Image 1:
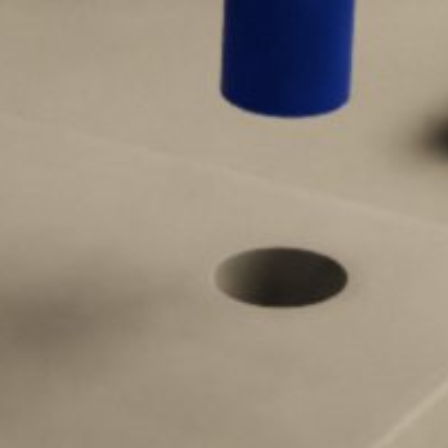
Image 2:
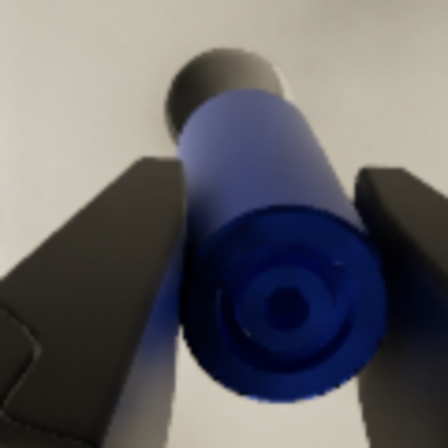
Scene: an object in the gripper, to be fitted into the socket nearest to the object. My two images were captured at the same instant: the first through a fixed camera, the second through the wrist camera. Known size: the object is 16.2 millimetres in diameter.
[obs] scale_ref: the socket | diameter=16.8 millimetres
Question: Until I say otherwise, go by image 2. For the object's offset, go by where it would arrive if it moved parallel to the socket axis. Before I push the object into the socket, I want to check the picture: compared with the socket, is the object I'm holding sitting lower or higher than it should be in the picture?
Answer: lower
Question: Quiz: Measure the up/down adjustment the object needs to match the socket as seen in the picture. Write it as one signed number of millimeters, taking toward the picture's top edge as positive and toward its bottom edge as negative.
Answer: +2 mm
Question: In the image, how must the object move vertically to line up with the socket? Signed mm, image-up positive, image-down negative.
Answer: +2 mm
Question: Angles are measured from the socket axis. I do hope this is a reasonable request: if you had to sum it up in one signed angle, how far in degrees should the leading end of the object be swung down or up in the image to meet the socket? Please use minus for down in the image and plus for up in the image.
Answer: -4°
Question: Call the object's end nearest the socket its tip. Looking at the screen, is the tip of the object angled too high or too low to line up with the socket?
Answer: Too high
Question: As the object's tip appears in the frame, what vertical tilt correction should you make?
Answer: Tip tilted down
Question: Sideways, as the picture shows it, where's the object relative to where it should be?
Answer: Too far right
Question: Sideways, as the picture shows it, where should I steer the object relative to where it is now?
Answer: Further left
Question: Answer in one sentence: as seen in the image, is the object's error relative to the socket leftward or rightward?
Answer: Its error is rightward.
